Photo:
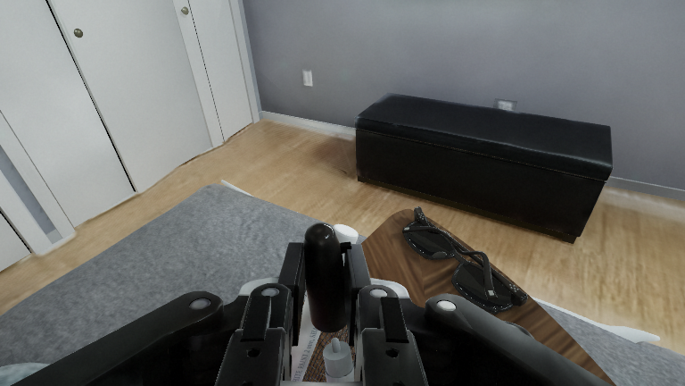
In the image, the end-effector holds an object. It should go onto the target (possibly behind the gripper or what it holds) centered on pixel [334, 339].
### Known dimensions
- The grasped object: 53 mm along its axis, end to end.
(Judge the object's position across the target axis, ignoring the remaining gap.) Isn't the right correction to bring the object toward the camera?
No

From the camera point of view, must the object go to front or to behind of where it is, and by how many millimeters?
To behind, 2 mm

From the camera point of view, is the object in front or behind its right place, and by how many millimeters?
In front, 2 mm
